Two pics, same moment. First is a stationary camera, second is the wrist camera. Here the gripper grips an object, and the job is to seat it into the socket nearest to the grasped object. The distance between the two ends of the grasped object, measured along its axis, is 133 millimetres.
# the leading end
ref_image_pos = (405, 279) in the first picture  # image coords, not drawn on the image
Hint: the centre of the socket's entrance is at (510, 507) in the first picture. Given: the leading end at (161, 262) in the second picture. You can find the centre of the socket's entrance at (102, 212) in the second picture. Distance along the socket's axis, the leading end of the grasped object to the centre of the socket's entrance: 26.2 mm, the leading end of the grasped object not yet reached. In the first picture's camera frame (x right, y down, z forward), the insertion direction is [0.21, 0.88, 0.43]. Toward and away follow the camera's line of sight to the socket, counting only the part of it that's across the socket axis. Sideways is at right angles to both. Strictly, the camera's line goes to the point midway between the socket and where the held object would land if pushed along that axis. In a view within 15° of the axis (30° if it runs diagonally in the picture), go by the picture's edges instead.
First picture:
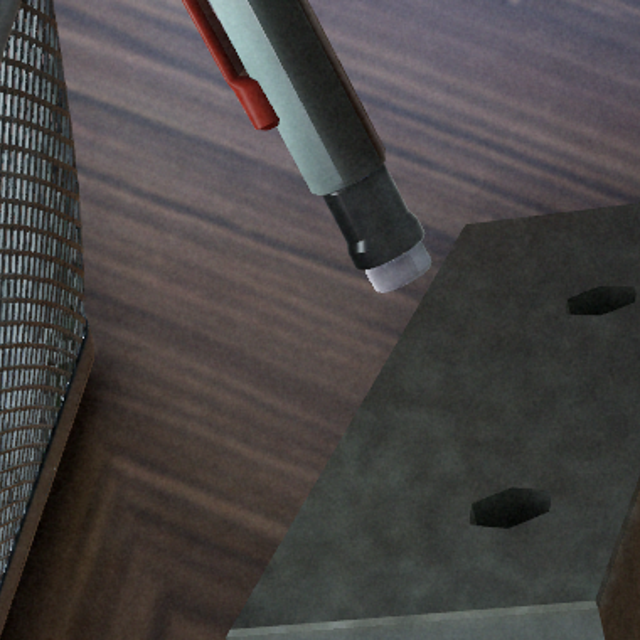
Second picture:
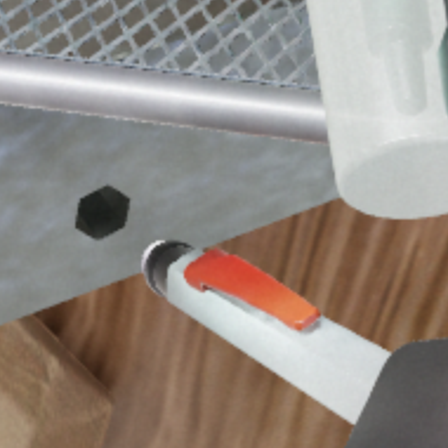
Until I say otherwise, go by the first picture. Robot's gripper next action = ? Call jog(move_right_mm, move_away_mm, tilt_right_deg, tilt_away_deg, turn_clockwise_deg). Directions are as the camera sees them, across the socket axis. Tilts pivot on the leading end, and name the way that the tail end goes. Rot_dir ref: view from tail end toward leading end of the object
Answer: jog(5.1, -2.3, 14, -8, 0)
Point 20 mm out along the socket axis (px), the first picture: (470, 331)
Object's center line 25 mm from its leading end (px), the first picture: (288, 55)
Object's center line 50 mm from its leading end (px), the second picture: (329, 363)
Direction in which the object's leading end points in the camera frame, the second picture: [-0.40, -0.07, 0.91]
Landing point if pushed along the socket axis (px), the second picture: (99, 181)
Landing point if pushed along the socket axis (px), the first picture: (460, 509)
